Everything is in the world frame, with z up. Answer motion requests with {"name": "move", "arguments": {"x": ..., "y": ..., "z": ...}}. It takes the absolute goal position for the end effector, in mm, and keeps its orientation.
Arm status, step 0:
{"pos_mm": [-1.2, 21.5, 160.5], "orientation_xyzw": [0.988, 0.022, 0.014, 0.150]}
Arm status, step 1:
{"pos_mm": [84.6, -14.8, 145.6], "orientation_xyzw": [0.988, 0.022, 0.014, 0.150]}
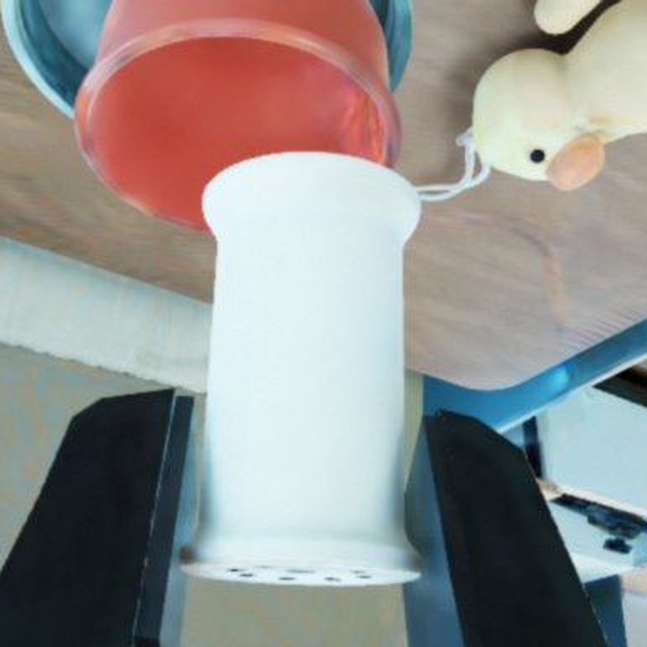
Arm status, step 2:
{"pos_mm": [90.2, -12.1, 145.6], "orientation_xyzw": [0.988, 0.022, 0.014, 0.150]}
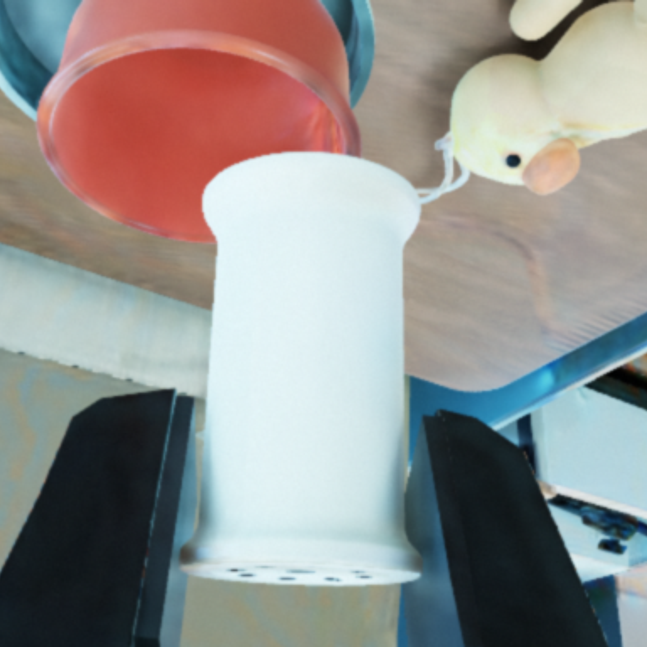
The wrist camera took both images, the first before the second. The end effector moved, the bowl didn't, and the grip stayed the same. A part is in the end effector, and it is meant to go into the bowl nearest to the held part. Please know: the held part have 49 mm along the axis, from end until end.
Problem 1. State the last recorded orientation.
[0.988, 0.022, 0.014, 0.150]

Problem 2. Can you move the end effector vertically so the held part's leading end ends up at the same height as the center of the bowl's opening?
{"name": "move", "arguments": {"x": 90.2, "y": -12.1, "z": 133.5}}
